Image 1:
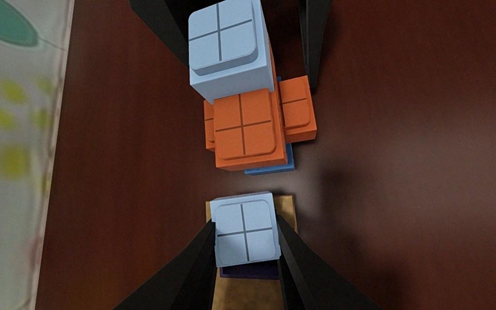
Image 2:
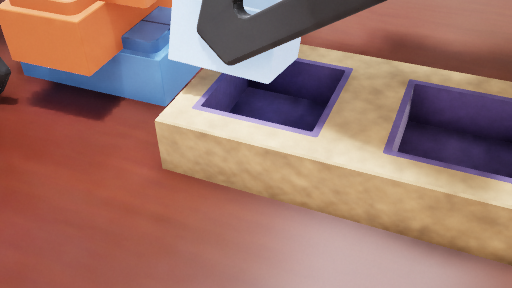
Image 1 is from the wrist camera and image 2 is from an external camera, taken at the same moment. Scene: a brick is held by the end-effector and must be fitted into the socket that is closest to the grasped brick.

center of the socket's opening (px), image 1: [247, 243]
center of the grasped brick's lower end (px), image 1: [245, 221]
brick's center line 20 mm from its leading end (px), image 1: [244, 229]
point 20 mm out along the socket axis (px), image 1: [237, 254]
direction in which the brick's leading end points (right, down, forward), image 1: [0.01, 0.14, 0.99]
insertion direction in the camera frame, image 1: [0.27, 0.17, 0.95]
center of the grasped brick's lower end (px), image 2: [236, 58]
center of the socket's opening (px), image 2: [276, 87]
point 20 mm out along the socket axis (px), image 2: [276, 28]
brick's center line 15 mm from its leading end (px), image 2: [242, 10]
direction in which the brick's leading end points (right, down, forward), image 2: [-0.14, 0.89, 0.43]
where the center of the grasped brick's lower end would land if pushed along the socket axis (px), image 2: [237, 76]
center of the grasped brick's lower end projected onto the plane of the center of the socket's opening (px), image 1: [248, 219]
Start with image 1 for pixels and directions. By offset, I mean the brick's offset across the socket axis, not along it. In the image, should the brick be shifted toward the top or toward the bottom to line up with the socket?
Toward the bottom
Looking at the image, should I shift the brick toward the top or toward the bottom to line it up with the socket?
Shift it toward the bottom of the image.
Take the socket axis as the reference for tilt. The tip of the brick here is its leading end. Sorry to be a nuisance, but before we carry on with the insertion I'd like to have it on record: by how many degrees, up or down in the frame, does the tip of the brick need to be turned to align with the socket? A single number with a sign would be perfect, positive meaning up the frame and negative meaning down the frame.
-2°
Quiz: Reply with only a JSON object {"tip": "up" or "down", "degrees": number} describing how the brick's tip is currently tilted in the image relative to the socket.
{"tip": "up", "degrees": 2}
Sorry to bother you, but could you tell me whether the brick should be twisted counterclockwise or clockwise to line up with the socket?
Clockwise
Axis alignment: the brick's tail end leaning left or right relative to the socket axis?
right
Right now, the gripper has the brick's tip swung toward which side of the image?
Left
